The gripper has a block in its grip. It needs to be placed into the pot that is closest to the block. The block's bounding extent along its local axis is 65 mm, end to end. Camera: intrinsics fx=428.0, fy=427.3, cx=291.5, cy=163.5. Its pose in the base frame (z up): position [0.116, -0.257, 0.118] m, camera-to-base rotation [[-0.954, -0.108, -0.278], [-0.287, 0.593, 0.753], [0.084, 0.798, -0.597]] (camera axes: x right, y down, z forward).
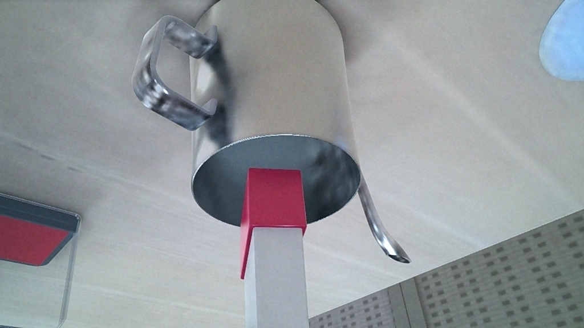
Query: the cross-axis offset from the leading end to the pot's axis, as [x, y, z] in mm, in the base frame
[-3.8, -0.5, 0.0]

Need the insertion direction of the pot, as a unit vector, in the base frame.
[0.00, 0.00, -1.00]

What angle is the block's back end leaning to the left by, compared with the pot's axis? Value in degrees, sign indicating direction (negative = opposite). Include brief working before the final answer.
Leading end at (268, 200)
30 mm back along its center line: (271, 277)
If it were straight, that would be at (272, 279)
The difference has a component of 0.8 px to the left
At about 3.09 px/mm, that's 0.8 / 3.09 = 0.3 mm
Its back end leans asin(0.3 / 30) = 1° that way, so its leading end points to the right
Answer: 1

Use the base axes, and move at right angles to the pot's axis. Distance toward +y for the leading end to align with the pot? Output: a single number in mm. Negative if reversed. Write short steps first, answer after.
Move to the right ≈ 3.8 mm, along [-0.96, -0.29, 0.00]
Move further from the camera ≈ 0.7 mm, along [-0.29, 0.96, 0.00]
y: 3.8 × -0.29 + 0.7 × 0.96 = -0.4 mm
Answer: -0.4

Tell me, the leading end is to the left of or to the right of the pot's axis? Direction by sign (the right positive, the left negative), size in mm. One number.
-3.8

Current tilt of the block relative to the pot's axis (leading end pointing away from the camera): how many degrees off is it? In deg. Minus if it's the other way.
2

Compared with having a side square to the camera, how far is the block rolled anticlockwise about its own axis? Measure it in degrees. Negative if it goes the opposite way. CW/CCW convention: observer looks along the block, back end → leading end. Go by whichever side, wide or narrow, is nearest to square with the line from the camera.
-8

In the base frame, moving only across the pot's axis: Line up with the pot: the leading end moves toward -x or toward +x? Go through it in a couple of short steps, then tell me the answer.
Move to the right ≈ 3.8 mm, along [-0.96, -0.29, 0.00]
Move further from the camera ≈ 0.7 mm, along [-0.29, 0.96, 0.00]
x: 3.8 × -0.96 + 0.7 × -0.29 = -3.9 mm
Answer: -x
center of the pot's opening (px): (277, 189)
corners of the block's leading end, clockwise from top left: (248, 167), (301, 169), (284, 228), (240, 227)
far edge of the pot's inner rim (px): (279, 228)
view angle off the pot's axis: 57°
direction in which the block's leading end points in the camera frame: [-0.07, -0.77, 0.63]
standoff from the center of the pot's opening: 5.4 mm
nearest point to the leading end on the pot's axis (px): (278, 201)
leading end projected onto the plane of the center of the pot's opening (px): (267, 188)
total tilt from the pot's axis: 2°
